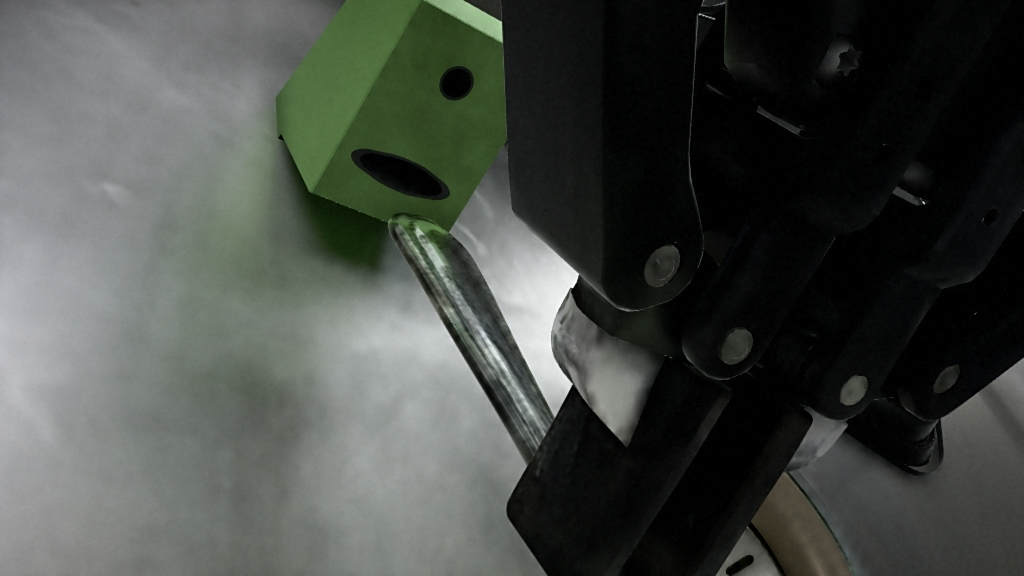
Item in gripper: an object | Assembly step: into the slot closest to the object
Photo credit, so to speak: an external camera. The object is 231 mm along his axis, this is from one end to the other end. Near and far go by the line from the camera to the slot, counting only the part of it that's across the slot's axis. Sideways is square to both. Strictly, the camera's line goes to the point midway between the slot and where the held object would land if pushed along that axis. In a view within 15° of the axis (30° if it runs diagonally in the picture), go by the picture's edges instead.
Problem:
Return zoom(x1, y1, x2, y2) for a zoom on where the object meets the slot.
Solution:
zoom(260, 70, 600, 410)
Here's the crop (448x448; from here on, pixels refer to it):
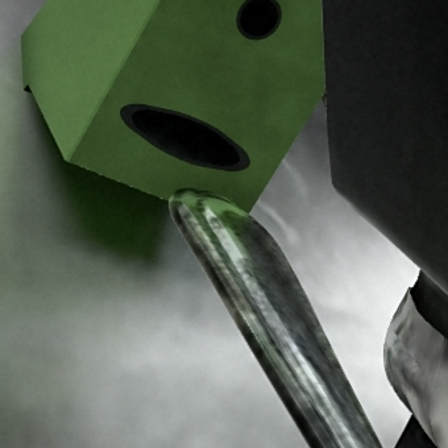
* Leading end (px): x=209, y=196
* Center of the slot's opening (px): x=187, y=138
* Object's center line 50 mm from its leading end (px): x=307, y=378
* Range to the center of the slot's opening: 25.6 cm
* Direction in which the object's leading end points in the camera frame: [-0.35, -0.57, 0.74]
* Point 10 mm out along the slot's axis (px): x=203, y=164
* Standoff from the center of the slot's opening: 15.9 mm
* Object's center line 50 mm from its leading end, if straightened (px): x=313, y=362
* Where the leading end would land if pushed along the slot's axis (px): x=182, y=154
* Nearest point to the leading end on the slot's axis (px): x=213, y=180

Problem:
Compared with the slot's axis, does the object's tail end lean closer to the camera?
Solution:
No

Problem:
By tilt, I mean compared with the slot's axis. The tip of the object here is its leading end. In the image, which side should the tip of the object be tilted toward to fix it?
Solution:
Left

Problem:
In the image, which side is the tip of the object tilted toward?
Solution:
Right

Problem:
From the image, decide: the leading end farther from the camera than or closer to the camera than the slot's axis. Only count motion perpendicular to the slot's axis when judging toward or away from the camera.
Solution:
Farther

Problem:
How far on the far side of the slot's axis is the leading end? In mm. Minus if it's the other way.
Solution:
+2.3
